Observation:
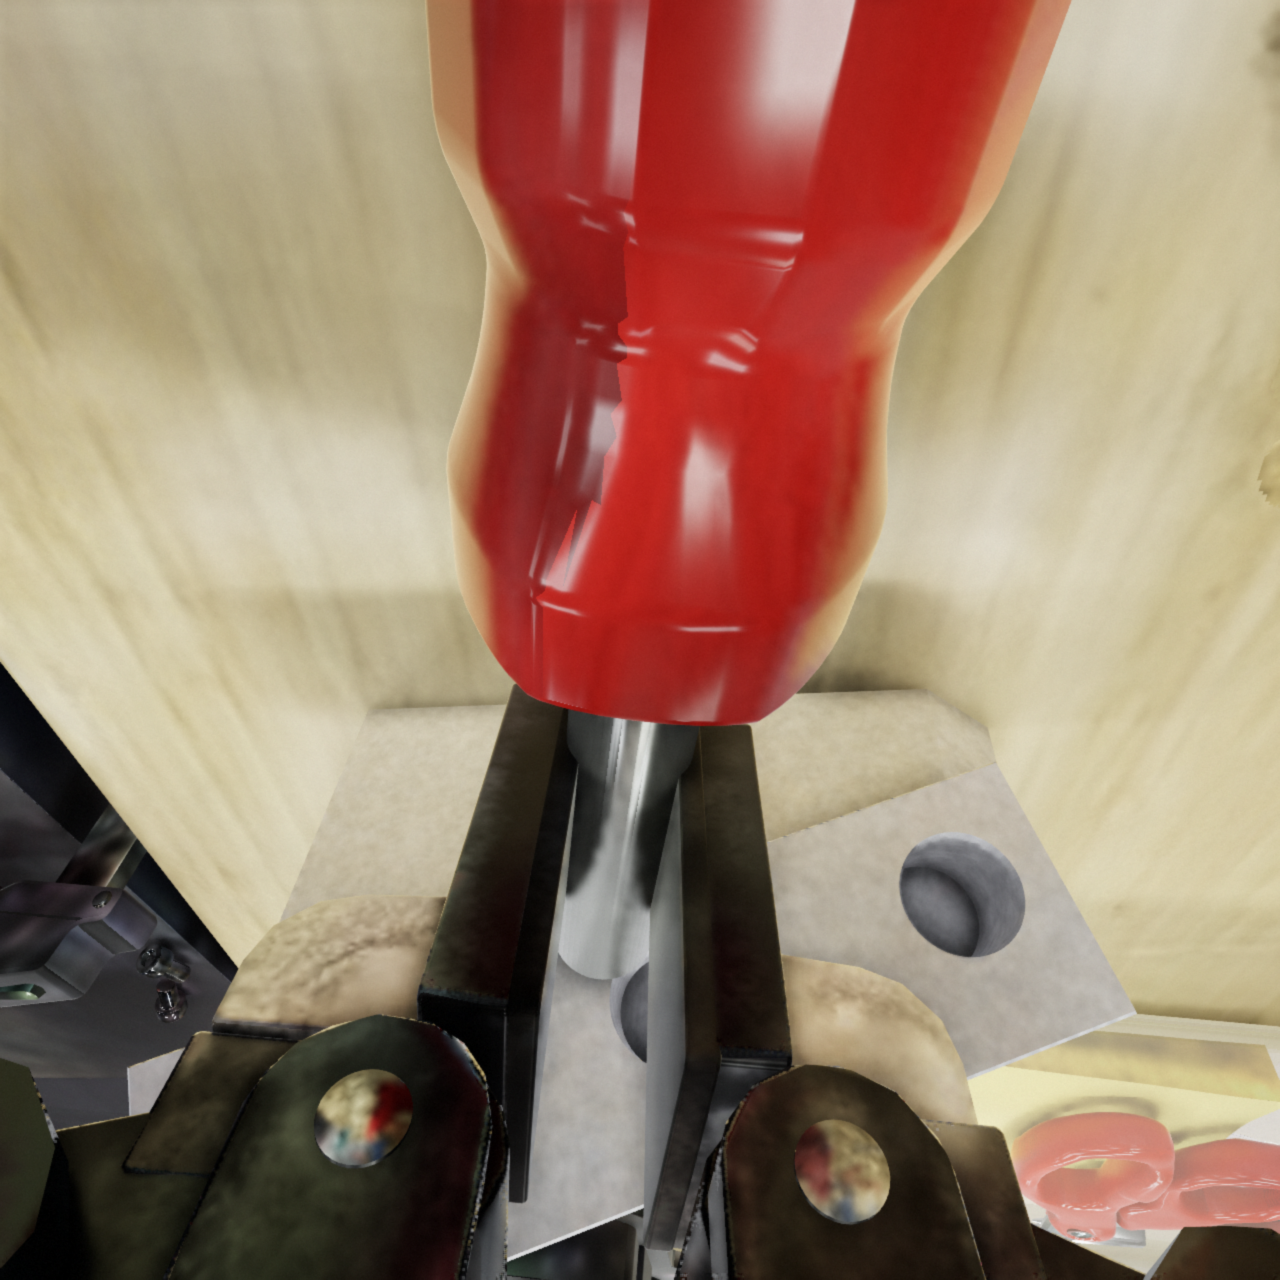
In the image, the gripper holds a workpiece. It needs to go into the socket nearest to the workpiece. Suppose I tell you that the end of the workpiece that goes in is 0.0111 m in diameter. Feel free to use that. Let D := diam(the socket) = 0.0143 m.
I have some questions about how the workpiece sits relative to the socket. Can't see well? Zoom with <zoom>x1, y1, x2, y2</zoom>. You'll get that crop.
<zoom>340, 680, 880, 1220</zoom>
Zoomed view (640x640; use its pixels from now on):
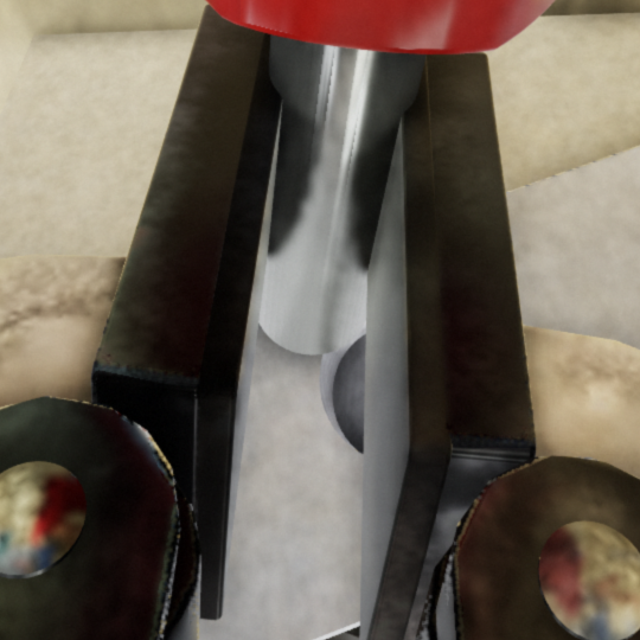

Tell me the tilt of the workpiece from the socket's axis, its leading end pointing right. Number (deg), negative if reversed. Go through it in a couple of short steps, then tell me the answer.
Leading end at (311, 301)
30 mm back along its center line: (339, 106)
If it were straight, that would be at (273, 231)
The difference has a component of 60.5 px right
At about 13.71 px/mm, that's 60.5 / 13.71 = 4.4 mm
Its rear end leans asin(4.4 / 30) = 8° that way, so its leading end points left
Answer: -8

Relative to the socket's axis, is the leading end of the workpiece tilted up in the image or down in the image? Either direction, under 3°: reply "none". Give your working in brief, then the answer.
Leading end at (311, 301)
30 mm back along its center line: (339, 106)
If it were straight, that would be at (273, 231)
The difference has a component of 131.5 px up in the image
At about 13.51 px/mm, that's 131.5 / 13.51 = 9.7 mm
Its rear end leans asin(9.7 / 30) = 19° that way, so its leading end points down in the image
Answer: Down

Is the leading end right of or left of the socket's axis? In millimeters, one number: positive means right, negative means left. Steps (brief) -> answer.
Leading end at (311, 301), socket at (394, 378)
Gap along the axis ≈ 2.6 mm
Pushed straight in, it lands at (313, 306)
Its miss has a component of 81.0 px left
Scale that way ≈ 10.37 px/mm
Offset = 81.0 / 10.37 = 7.8 mm
Answer: -7.8

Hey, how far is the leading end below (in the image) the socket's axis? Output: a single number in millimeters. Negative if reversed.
-6.6

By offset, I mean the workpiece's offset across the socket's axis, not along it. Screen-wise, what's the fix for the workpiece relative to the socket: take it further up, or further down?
Take it further down on the screen.
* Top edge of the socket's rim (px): (393, 299)
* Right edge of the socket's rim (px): (470, 377)
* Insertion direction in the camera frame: [0.05, 0.46, 0.88]
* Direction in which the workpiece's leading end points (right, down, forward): [-0.10, 0.72, 0.68]
